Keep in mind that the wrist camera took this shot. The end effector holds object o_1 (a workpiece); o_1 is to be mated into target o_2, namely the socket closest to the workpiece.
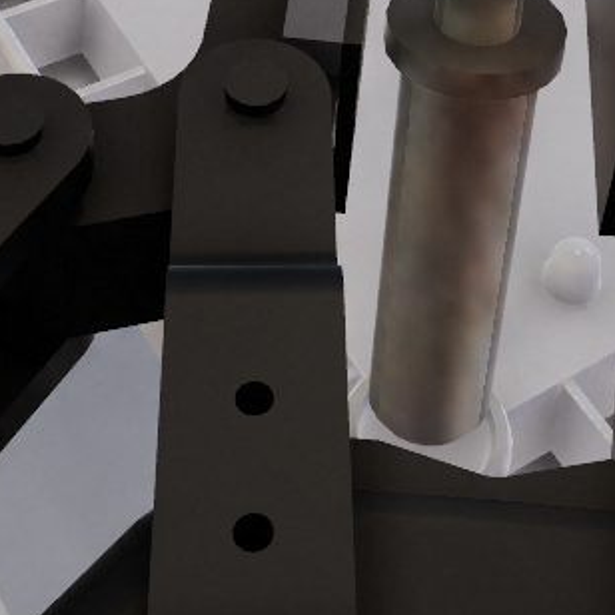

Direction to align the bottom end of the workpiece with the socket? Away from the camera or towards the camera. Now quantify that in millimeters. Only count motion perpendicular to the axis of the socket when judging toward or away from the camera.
0 mm

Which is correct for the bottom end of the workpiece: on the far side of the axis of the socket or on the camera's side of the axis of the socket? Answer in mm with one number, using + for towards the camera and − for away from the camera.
0

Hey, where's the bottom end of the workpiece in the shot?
(427, 414)

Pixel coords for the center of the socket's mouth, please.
(426, 429)

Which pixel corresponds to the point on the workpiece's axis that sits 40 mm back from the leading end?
(478, 118)

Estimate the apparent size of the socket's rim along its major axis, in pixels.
134 px

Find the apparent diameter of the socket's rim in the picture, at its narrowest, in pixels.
119 px

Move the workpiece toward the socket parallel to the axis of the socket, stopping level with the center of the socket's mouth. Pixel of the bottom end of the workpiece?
(424, 425)

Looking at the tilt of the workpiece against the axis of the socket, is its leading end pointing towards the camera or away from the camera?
towards

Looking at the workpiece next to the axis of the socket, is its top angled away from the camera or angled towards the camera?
away

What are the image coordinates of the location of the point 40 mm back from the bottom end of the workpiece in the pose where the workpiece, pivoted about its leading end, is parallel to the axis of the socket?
(474, 183)
